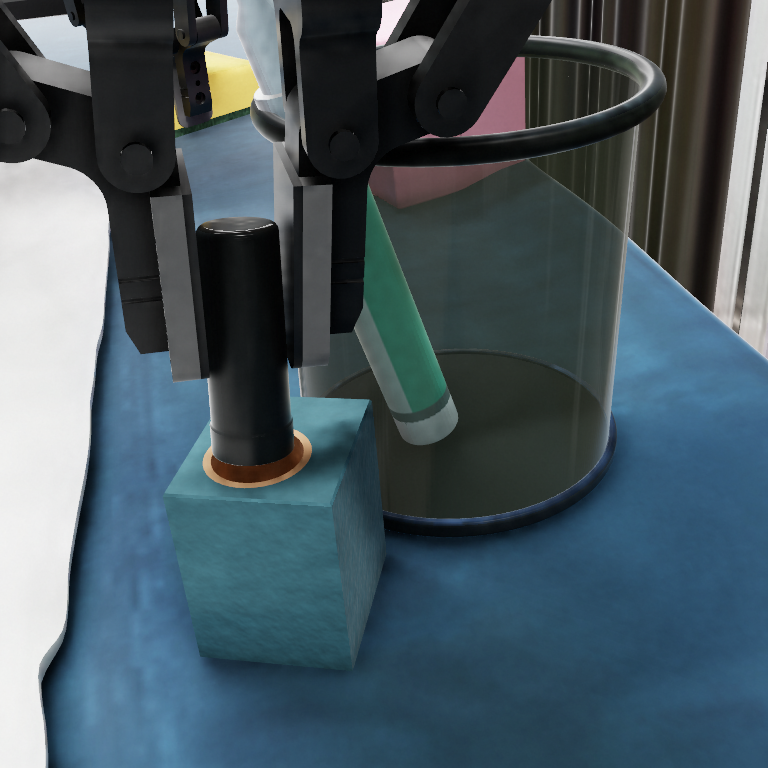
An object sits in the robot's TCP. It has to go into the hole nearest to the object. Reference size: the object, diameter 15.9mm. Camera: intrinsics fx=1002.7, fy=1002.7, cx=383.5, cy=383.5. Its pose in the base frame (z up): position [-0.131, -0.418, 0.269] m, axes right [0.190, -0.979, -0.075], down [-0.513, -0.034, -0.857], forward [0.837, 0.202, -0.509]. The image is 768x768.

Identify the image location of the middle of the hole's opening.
(257, 455)

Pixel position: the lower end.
(253, 448)

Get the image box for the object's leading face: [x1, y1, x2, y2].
[212, 432, 294, 466]

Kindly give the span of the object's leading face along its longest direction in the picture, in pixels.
83 px

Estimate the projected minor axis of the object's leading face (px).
34 px

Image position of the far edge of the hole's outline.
(253, 430)

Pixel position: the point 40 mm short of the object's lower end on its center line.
(238, 247)

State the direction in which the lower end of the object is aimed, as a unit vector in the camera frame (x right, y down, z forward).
[0.02, 0.93, 0.36]

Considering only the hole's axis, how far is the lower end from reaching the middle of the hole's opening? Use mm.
2 mm

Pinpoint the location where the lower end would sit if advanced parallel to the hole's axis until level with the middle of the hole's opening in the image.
(254, 455)

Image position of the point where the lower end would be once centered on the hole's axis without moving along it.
(256, 448)

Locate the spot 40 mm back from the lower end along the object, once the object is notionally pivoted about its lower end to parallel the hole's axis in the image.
(221, 260)

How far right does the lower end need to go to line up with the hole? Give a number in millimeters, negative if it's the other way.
1

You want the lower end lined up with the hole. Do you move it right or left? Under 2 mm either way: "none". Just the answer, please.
none

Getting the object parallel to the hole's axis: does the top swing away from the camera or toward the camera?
toward

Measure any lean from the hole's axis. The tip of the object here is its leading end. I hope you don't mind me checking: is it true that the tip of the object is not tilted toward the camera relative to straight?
No

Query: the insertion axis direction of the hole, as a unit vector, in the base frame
[0.00, 0.00, -1.00]

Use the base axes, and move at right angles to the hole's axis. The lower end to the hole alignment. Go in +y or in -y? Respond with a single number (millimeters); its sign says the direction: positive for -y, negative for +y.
1

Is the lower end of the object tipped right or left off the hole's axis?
left

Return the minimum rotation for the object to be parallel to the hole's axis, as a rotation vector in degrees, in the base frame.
[-1, -10, 0]
